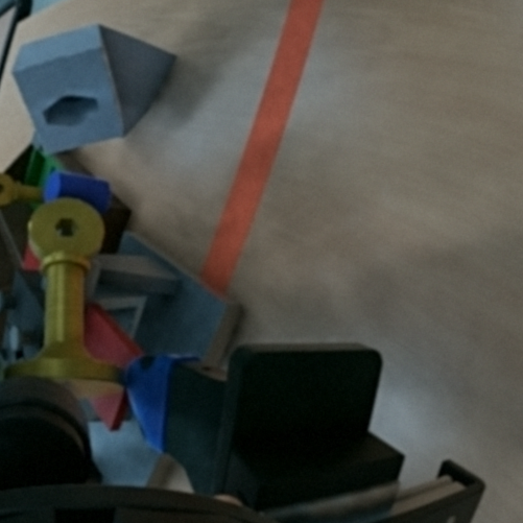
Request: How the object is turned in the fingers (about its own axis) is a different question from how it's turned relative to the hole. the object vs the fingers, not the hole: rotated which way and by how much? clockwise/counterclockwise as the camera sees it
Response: clockwise, 2.6°
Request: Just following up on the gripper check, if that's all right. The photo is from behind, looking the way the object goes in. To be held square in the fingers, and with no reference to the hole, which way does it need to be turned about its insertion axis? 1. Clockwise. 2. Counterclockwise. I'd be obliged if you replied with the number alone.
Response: 2
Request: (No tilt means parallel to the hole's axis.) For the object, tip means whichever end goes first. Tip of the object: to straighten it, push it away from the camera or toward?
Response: Away
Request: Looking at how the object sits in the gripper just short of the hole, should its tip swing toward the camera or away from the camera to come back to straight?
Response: Its tip should swing 13.2° away from the camera.
